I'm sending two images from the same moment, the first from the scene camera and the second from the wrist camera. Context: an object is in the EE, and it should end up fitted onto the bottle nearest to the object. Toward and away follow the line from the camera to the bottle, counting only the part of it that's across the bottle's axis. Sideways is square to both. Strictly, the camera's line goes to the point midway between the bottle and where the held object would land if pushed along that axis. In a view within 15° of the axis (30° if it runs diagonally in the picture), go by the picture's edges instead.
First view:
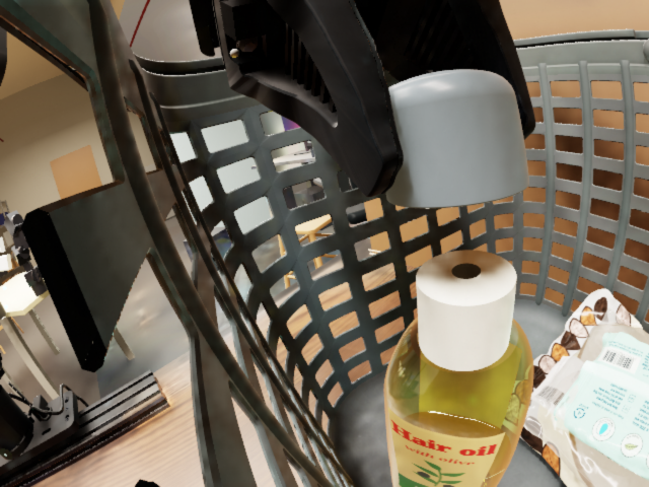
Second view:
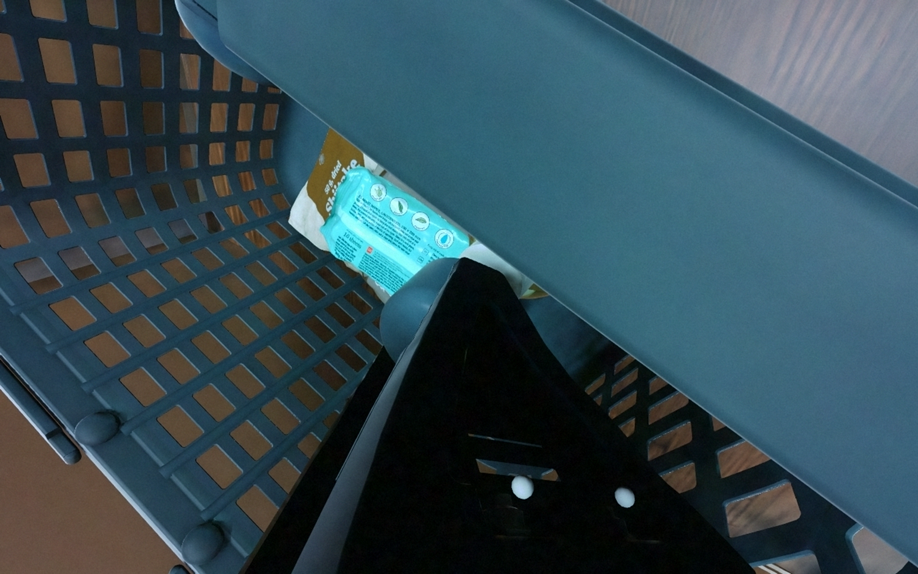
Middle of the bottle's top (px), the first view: [466, 270]
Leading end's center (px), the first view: [457, 187]
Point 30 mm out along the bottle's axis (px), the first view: [460, 155]
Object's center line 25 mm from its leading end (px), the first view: [436, 79]
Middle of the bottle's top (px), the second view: [485, 280]
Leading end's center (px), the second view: [459, 305]
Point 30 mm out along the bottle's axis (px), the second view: [445, 317]
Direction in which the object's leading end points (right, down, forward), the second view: [0.42, -0.46, 0.78]
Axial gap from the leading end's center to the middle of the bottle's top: 22.8 mm
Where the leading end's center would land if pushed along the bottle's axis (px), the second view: [488, 277]
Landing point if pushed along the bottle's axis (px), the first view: [461, 272]

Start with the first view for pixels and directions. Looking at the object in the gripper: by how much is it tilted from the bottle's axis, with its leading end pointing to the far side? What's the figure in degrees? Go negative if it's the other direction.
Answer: -3

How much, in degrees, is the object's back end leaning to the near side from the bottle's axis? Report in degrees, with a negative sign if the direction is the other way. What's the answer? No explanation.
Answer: -3

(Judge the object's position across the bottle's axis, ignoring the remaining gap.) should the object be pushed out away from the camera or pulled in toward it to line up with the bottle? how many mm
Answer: pushed out away from the camera, 1.0 mm

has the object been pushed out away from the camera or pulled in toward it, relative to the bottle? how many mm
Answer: pulled in toward the camera, 1.0 mm

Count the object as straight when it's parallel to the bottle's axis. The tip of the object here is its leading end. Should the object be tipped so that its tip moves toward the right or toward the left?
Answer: Its tip should move toward the left.

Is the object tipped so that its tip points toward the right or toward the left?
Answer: Its tip points toward the right.

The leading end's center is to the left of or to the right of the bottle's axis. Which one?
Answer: Left

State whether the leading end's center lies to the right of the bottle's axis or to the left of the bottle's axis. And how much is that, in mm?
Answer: Left, 1.4 mm
